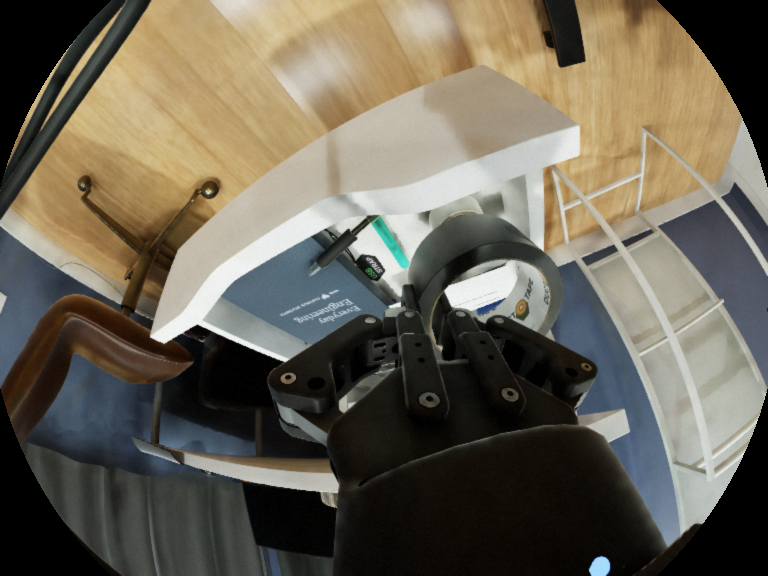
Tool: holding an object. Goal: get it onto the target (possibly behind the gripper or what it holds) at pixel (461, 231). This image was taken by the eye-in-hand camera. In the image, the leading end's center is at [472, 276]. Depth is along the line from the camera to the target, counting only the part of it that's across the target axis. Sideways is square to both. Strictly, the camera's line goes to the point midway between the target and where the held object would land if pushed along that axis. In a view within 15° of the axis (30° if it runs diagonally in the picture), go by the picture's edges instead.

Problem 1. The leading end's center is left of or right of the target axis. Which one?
left

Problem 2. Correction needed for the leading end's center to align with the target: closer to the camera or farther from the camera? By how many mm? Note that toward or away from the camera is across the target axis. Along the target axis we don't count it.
farther, 5.3 mm

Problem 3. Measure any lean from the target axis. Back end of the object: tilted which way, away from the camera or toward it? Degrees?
Toward the camera, 24°
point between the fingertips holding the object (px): [420, 298]
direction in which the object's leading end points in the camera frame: [-0.01, -0.54, 0.84]
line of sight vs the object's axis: 35°
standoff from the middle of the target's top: 48.4 mm
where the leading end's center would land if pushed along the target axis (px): [455, 229]
